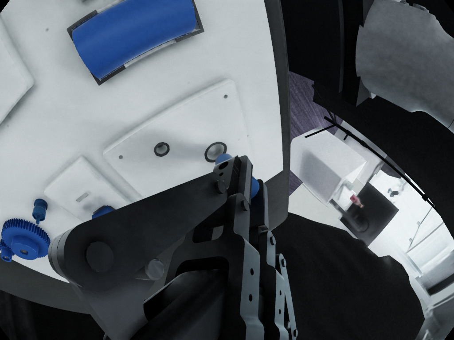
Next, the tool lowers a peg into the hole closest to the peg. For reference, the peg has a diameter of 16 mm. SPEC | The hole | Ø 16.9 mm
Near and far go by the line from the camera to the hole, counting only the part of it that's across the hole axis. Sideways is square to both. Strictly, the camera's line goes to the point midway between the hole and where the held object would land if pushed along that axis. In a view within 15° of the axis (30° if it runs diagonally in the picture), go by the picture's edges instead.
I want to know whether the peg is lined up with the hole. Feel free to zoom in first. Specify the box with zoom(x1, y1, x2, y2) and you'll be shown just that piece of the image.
zoom(160, 110, 260, 210)
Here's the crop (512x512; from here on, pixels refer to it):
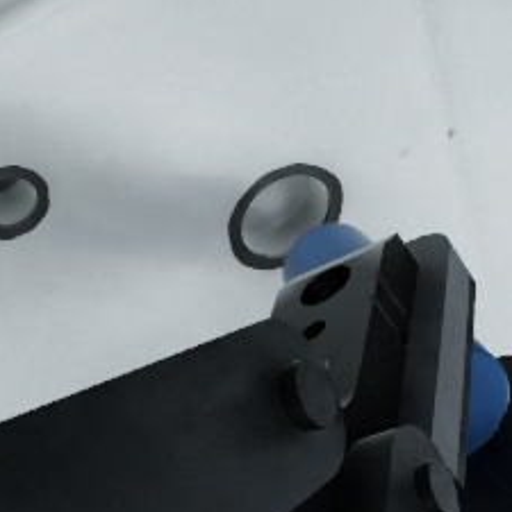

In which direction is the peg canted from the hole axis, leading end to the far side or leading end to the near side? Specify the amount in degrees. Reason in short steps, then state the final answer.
If it were straight, the peg would be seen about 48° from end-on
It's seen about 26° from end-on
Its back end leans 48 - 26 = 22° to the near side, so its leading end points to the far side
=> 22° to the far side
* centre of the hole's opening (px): (286, 217)
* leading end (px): (330, 268)
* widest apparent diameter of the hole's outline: 99 px
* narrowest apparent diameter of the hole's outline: 71 px
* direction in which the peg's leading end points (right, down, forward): [-0.29, -0.36, 0.88]
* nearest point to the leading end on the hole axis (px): (328, 270)
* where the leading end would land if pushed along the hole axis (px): (288, 216)
